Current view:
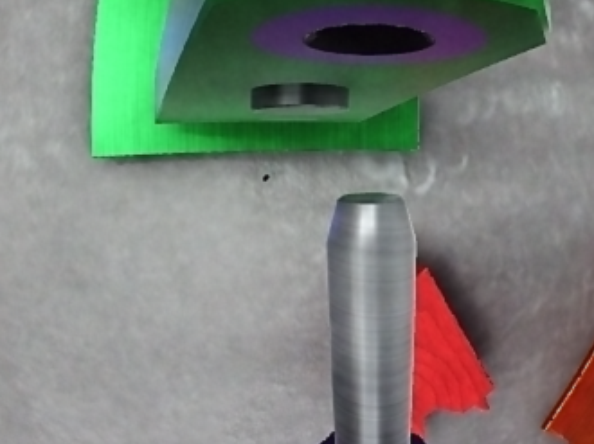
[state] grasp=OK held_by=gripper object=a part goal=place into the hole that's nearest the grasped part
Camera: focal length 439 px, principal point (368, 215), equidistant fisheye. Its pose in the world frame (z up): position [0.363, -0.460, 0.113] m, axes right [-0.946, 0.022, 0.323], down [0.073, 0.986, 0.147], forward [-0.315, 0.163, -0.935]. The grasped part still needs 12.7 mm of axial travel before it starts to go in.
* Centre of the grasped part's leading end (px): (370, 196)
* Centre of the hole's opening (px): (368, 40)
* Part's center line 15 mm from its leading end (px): (371, 351)
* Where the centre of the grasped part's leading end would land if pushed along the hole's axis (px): (369, 52)
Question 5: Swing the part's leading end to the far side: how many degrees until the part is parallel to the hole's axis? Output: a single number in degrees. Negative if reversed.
0
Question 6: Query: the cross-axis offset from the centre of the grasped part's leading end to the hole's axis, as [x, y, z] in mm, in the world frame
[1.6, 0.0, 4.3]
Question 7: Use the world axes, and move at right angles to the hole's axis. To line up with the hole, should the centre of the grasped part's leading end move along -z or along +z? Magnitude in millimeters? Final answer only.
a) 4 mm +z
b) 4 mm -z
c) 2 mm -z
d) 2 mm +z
a
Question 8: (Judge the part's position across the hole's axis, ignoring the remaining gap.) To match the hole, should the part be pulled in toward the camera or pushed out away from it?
Pulled in
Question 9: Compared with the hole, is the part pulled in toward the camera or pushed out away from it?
Pushed out
